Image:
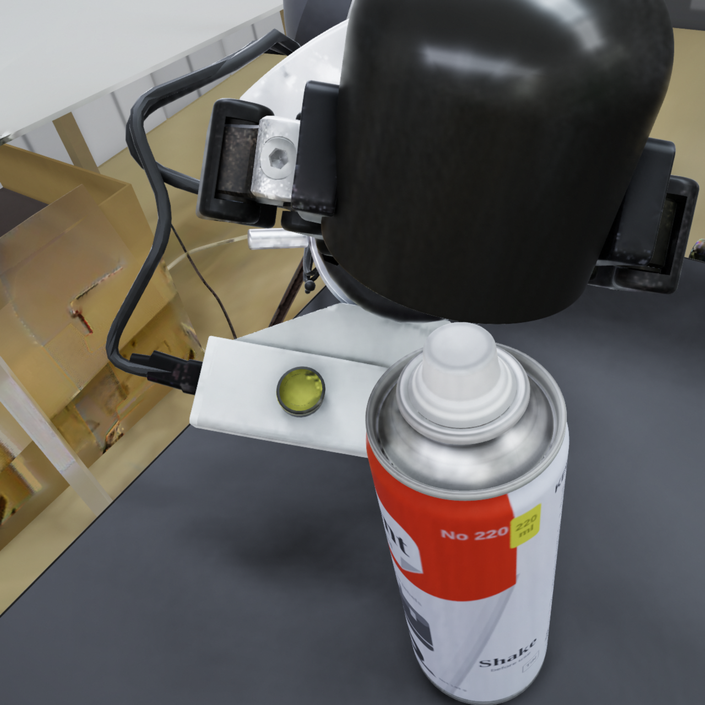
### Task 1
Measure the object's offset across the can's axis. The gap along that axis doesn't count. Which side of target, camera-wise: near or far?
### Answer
Near.
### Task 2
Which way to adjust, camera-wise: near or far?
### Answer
Far.
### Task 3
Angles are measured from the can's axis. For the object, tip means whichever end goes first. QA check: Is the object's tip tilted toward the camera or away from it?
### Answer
The tip is tilted 6° toward the camera.
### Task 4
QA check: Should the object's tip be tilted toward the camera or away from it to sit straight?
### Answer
The tip should be tilted 6° away from the camera.
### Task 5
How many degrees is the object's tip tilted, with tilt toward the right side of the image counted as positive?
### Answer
-16°
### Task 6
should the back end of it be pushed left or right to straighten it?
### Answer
left
